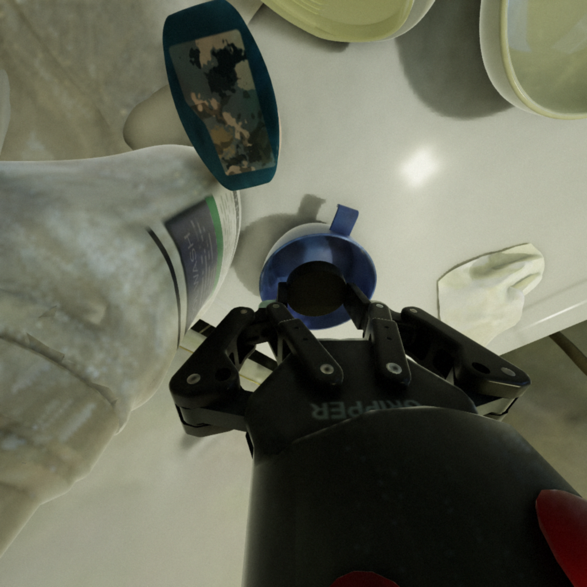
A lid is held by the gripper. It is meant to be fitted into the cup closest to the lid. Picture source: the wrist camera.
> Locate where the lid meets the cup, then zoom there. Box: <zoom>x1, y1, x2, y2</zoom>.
<zoom>110, 110, 370, 370</zoom>
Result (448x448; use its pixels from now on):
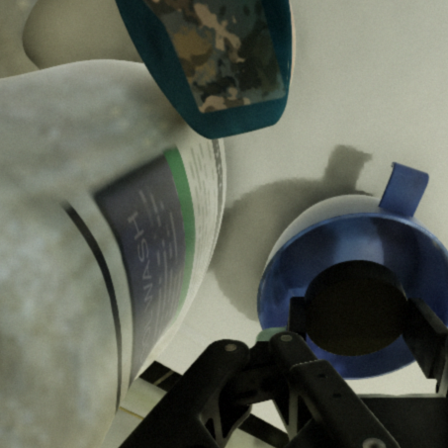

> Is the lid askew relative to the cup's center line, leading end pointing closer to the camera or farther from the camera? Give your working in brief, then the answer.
If it were straight, the lid would be seen about 34° from end-on
It's seen about 40° from end-on
Its tail end leans 40 - 34 = 6° farther from the camera, so its leading end points closer to the camera
Final answer: Closer

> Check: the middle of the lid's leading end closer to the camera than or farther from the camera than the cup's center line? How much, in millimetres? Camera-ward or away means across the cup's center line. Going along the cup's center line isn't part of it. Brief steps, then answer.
Leading end at (353, 301), cup at (357, 310)
Gap along the axis ≈ 7.2 mm
Pushed straight in, it lands at (351, 294)
Its miss has a component of 17.4 px closer to the camera
Scale that way ≈ 1.59 px/mm
Offset = 17.4 / 1.59 = 10.9 mm
Final answer: 10.9 mm closer

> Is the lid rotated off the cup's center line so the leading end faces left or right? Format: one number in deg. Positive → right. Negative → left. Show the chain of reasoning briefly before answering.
Leading end at (353, 301)
10 mm back along its center line: (355, 315)
If it were straight, that would be at (355, 313)
The difference has a component of 0.2 px right
At about 2.14 px/mm, that's 0.2 / 2.14 = 0.1 mm
Its tail end leans asin(0.1 / 10) = 1° that way, so its leading end points left
Final answer: -1
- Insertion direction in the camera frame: [-0.01, -0.59, 0.81]
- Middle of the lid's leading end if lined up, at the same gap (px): (358, 318)
